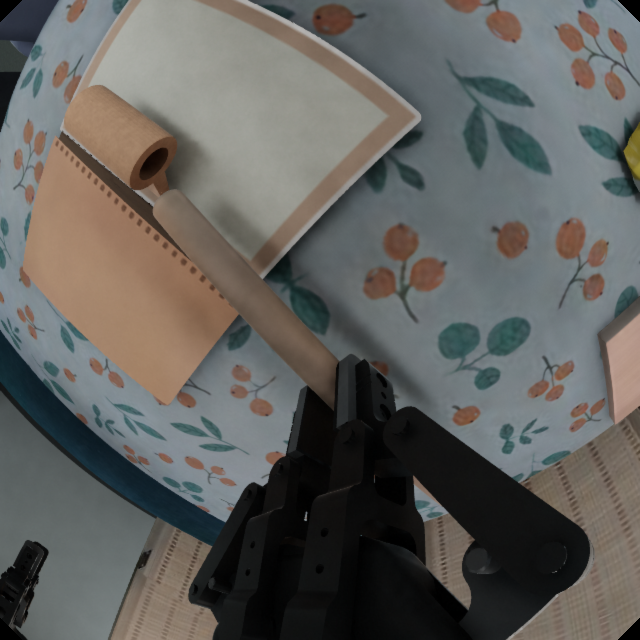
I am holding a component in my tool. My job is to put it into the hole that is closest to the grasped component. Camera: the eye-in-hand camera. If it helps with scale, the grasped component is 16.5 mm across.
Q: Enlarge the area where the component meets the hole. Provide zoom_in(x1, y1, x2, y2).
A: zoom_in(10, 70, 260, 320)
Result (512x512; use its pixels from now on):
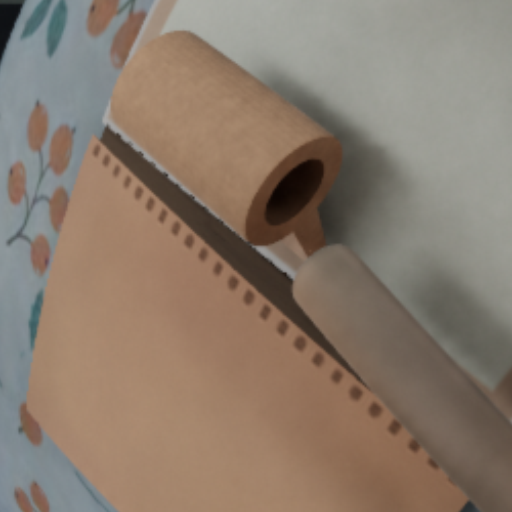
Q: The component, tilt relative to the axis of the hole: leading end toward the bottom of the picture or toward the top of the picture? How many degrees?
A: up, 6.9°
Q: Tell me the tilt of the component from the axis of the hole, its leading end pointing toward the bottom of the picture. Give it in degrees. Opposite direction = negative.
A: -6.9
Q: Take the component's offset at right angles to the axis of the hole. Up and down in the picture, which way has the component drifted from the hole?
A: Down
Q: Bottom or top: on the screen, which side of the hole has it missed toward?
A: bottom
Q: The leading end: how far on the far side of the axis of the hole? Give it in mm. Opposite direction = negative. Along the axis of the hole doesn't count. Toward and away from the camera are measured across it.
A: -4.5
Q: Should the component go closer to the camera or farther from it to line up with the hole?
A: Farther
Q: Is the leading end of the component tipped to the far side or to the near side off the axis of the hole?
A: far side
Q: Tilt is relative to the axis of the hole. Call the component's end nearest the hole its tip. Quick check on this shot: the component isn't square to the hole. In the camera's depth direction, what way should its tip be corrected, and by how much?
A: Toward the camera, 9.1°
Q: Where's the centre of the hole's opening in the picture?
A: (295, 192)
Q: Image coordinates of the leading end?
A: (314, 264)
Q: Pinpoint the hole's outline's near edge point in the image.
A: (281, 179)
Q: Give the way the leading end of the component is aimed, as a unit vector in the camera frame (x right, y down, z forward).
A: [-0.68, -0.73, -0.10]
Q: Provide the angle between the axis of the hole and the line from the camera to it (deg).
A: 61.7°
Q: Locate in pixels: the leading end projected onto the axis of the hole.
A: (347, 236)
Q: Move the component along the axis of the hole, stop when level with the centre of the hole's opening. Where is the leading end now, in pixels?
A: (261, 219)
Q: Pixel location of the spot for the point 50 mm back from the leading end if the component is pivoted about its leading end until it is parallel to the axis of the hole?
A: (482, 405)
